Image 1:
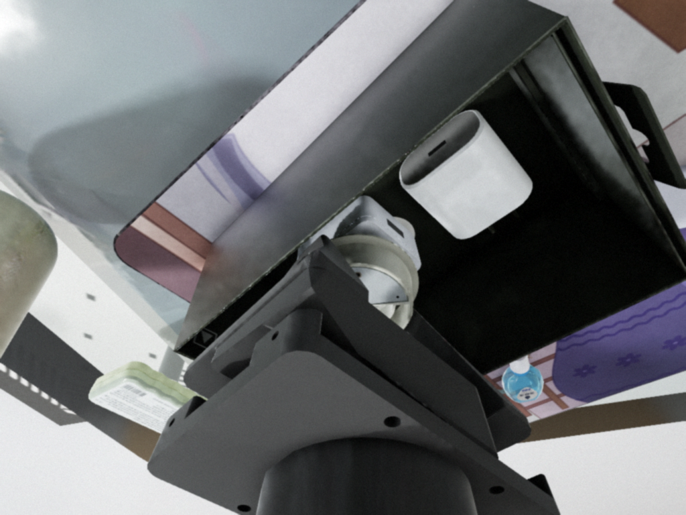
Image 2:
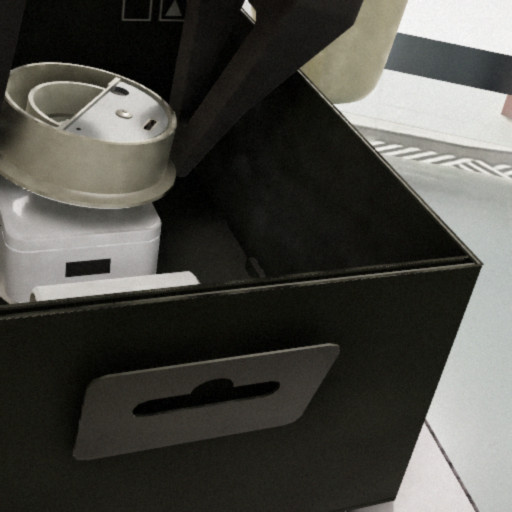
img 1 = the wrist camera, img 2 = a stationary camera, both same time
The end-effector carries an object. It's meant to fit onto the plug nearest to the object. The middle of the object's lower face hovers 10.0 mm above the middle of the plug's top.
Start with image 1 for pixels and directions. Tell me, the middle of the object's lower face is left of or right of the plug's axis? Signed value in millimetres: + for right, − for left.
0.4
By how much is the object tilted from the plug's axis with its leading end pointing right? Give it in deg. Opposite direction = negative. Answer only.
5
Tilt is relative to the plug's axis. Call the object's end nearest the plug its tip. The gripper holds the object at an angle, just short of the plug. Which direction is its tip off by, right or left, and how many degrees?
Right, 5 degrees
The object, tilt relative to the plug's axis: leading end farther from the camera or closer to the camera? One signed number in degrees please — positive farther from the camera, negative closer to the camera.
7
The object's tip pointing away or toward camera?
away
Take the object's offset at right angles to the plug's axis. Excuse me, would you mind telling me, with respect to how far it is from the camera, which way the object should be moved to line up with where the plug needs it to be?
Farther from the camera
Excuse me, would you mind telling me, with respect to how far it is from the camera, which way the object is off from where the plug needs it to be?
Too near the camera
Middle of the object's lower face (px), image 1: (359, 282)
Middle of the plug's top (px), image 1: (357, 272)
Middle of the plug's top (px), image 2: (70, 184)
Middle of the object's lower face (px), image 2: (79, 158)
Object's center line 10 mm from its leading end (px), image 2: (85, 128)
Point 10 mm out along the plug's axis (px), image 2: (71, 155)
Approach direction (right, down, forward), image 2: [-0.15, 0.81, 0.56]
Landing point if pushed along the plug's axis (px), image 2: (77, 187)
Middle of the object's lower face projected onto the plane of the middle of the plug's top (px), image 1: (358, 268)
